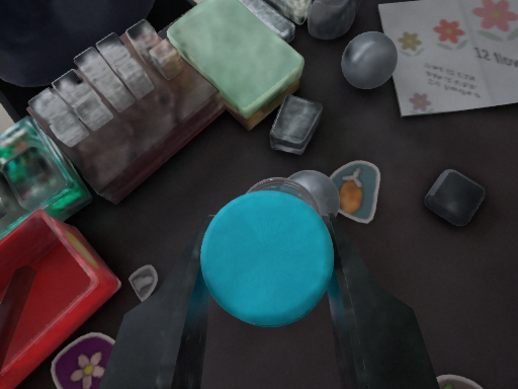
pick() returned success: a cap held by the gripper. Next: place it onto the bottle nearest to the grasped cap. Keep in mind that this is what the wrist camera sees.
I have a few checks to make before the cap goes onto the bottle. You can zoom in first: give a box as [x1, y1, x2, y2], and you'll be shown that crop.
[120, 79, 430, 389]
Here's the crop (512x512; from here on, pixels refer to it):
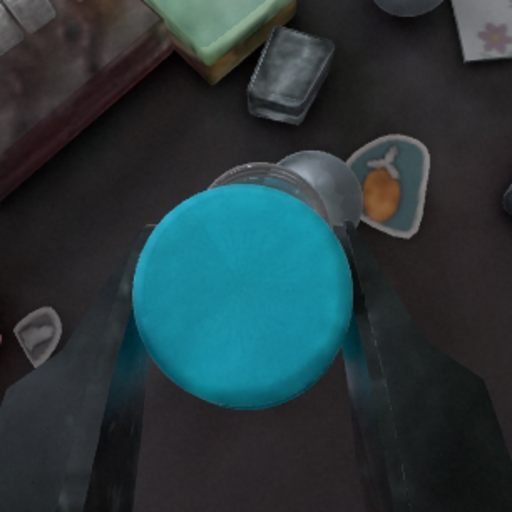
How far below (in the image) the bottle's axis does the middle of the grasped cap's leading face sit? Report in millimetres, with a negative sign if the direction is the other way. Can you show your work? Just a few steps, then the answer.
Leading end at x=246, y=302, bottle at x=260, y=223
Gap along the axis ≈ 9.0 mm
Pushed straight on, it lands at x=248, y=308
Its miss has a component of 84.5 px down in the image
Scale that way ≈ 5.49 px/mm
Offset = 84.5 / 5.49 = 15.4 mm
=> 15.4
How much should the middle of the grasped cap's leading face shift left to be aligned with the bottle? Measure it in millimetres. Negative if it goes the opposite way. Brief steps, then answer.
Leading end at x=246, y=302, bottle at x=260, y=223
Gap along the axis ≈ 9.0 mm
Pushed straight on, it lands at x=248, y=308
Its miss has a component of 12.9 px left
Scale that way ≈ 5.54 px/mm
Offset = 12.9 / 5.54 = 2.3 mm
=> -2.3
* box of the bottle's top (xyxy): [195, 162, 325, 289]
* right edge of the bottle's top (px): x=326, y=222
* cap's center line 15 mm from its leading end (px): x=241, y=288
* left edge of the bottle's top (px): x=194, y=224
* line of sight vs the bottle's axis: 14 degrees
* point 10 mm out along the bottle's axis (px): x=258, y=208
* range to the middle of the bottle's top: 10.3 cm
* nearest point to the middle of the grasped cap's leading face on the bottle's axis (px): x=258, y=210
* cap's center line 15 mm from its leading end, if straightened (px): x=241, y=289
